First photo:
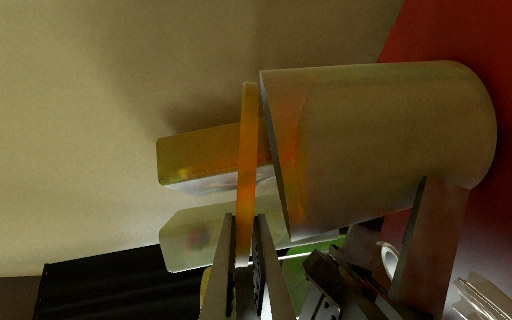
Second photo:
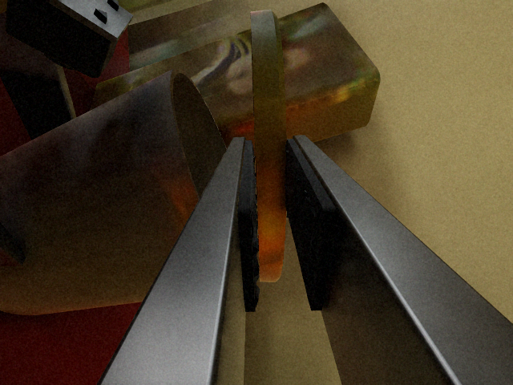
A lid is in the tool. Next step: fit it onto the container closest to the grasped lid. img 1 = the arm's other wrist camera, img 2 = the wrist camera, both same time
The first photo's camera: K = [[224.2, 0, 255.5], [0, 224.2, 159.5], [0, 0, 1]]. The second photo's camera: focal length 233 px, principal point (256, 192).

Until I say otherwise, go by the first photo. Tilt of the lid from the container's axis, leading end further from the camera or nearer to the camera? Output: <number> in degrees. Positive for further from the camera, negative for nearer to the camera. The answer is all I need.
7
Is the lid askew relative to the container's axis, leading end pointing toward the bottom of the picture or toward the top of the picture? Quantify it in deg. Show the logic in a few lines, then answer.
Leading end at (250, 175)
10 mm back along its center line: (237, 174)
If it were straight, that would be at (238, 177)
The difference has a component of 3.0 px toward the top of the picture
At about 1.25 px/mm, that's 3.0 / 1.25 = 2.4 mm
Its back end leans asin(2.4 / 10) = 14° that way, so its leading end points toward the bottom of the picture
Final answer: down, 14 degrees
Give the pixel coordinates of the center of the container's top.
(274, 158)
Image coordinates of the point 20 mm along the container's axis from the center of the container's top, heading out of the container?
(249, 163)
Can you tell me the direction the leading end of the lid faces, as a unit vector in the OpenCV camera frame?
[1.00, 0.05, 0.07]
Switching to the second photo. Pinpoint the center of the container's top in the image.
(226, 187)
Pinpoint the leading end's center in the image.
(255, 166)
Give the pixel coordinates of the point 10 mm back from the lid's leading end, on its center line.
(273, 165)
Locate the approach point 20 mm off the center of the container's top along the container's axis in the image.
(257, 177)
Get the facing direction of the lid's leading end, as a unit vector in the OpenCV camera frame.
[-1.00, 0.04, 0.00]
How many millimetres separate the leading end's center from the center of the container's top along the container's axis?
21.2 mm
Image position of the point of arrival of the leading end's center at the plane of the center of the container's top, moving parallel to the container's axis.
(220, 176)
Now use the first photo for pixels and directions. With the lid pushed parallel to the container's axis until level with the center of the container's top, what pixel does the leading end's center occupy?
(276, 170)
